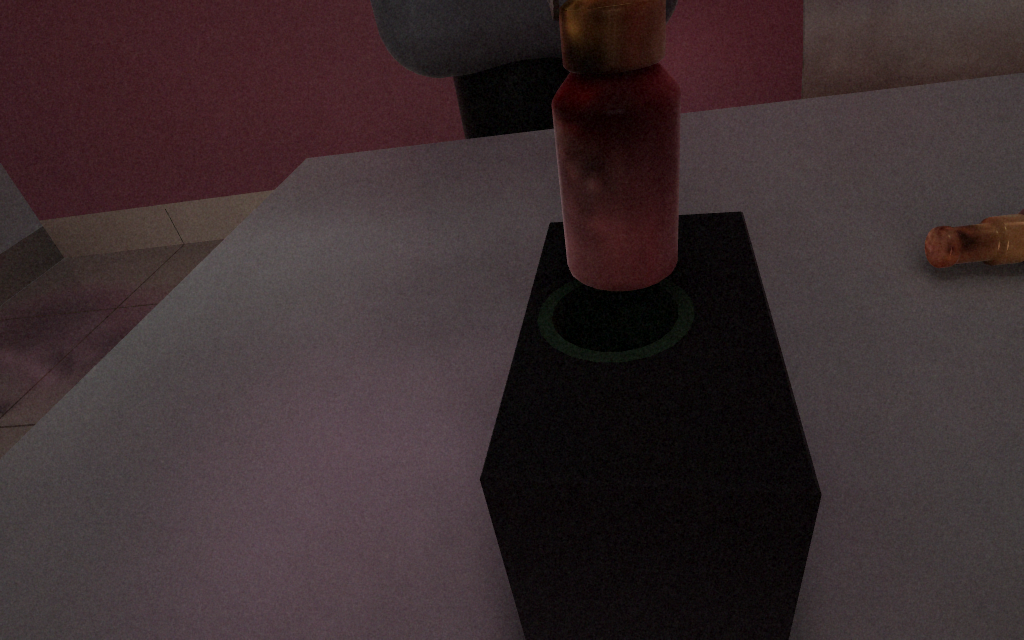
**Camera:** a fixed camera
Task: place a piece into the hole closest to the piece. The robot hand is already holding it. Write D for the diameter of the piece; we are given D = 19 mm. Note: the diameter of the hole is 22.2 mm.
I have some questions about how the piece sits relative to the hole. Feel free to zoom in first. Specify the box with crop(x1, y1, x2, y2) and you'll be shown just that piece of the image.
crop(400, 0, 900, 500)
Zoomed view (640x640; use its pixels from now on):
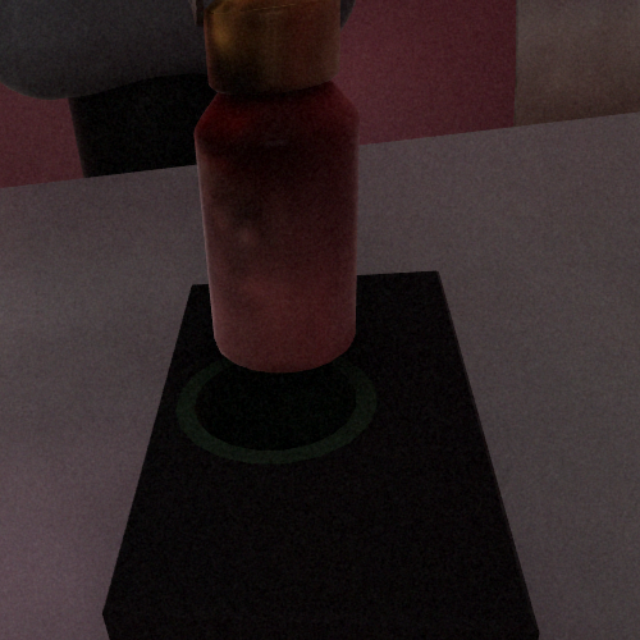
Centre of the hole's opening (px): x=274, y=399
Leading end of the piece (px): x=284, y=344
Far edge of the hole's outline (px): x=271, y=356
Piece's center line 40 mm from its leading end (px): x=272, y=26
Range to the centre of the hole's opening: 10.7 cm
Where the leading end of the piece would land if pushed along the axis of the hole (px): x=286, y=381
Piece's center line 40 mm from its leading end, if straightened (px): x=266, y=29

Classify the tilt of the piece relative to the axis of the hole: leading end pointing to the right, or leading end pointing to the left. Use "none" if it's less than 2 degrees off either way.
none

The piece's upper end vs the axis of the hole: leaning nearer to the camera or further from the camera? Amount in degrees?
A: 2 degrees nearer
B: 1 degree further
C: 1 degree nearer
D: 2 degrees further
D

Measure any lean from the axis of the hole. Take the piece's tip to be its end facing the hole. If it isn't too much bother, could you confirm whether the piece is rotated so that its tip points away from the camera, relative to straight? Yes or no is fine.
No

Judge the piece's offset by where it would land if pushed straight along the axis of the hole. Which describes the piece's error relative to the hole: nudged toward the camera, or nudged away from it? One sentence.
It's nudged away from the camera.

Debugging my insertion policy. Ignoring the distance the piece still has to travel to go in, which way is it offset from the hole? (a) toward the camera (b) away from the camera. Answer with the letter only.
b
